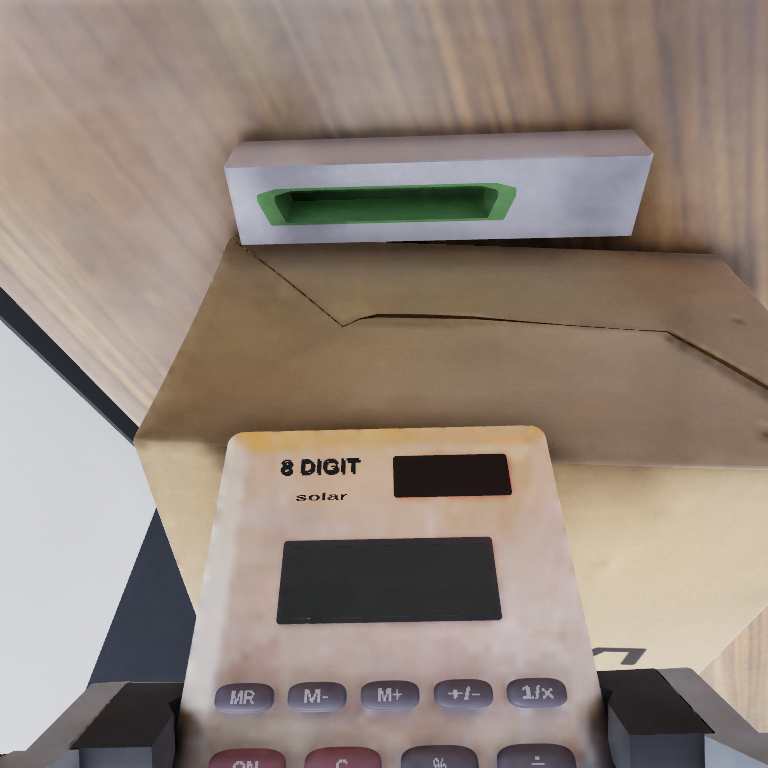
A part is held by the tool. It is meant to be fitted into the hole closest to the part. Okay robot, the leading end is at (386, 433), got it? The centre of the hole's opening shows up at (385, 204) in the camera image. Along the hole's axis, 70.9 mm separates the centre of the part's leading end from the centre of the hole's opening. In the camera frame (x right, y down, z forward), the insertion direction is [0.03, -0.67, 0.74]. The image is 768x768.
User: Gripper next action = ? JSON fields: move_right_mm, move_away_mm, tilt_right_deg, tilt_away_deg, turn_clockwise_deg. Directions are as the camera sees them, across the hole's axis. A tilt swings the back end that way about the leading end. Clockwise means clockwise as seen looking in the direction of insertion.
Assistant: {"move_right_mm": -2.1, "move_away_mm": -10.0, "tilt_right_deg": -3, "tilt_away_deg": -10, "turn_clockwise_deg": -1}

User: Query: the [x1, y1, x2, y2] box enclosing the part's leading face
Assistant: [234, 422, 541, 444]

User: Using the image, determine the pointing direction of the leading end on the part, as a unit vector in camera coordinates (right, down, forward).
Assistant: [-0.01, -0.79, 0.61]

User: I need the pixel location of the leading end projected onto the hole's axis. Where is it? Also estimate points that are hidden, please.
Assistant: (375, 391)

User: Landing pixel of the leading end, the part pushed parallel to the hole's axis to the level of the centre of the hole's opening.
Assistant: (392, 240)

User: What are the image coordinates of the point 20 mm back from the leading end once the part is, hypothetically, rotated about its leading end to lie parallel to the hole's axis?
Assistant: (382, 530)
